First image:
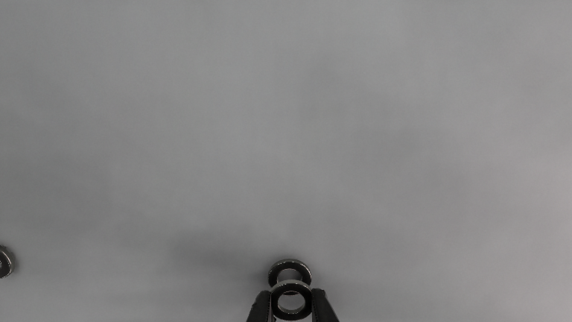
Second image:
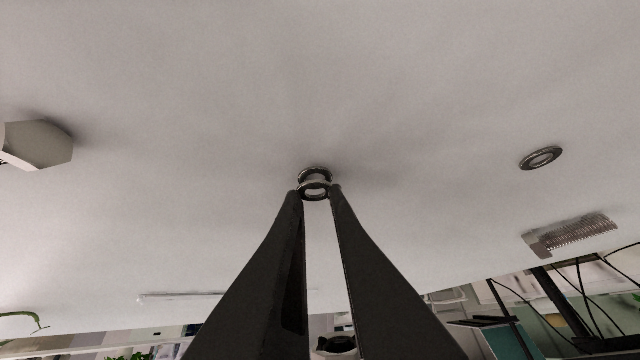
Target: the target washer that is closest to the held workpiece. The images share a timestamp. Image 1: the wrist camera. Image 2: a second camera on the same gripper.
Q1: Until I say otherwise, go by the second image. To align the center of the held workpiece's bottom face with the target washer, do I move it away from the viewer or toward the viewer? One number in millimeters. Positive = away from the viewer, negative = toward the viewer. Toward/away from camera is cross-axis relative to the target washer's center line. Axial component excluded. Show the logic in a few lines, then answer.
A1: The second image: leading end at x=314, y=189, target washer at x=315, y=179
The first image: leading end at x=291, y=299, target washer at x=289, y=279
Let g be the gap along the axis, d the offset away from the second image's camera, and s the offset to the right in the second image
s ≈ -0.8 mm
In the second image it looks 5.0 mm out along the axis: 0.8 g + 0.6 d = 5.0
In the first image it looks 7.0 mm out along the axis: 0.71 g - 0.7 d - 0.04 s = 7.0
Solving: g = 7.8 mm, d = -2.1 mm
So: 2.1

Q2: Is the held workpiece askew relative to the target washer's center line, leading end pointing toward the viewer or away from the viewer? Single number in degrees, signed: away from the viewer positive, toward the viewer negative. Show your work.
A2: If it were straight, the held workpiece would be seen about 56° from end-on
It's seen about 59° from end-on
Its rear end leans 59 - 56 = 3° away from the viewer, so its leading end points toward the viewer
So: -3

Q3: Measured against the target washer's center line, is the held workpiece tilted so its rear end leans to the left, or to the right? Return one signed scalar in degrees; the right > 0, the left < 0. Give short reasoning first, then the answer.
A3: Leading end at x=314, y=189
10 mm back along its center line: x=316, y=206
If it were straight, that would be at x=316, y=206
The difference has a component of 0.1 px to the left
At about 2.01 px/mm, that's 0.1 / 2.01 = 0.0 mm
Its rear end leans asin(0.0 / 10) = 0° that way
So: 0

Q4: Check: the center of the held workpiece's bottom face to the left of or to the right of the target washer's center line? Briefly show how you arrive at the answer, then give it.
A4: Leading end at x=314, y=189, target washer at x=315, y=179
Gap along the axis ≈ 7.8 mm
Pushed straight on, it lands at x=313, y=177
Its miss has a component of 1.4 px to the left
Scale that way ≈ 1.81 px/mm
Offset = 1.4 / 1.81 = 0.8 mm
So: Left

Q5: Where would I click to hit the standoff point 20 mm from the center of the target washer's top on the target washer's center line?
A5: x=318, y=211

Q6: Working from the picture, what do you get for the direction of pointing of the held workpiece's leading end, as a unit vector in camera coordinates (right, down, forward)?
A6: [-0.09, -0.83, 0.56]

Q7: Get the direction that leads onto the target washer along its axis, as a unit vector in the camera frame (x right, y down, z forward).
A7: [-0.09, -0.79, 0.60]

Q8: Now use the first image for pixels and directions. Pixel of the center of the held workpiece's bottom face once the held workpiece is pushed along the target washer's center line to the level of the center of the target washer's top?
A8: x=291, y=283

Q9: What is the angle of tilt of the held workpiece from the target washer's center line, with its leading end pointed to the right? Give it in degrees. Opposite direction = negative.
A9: -1
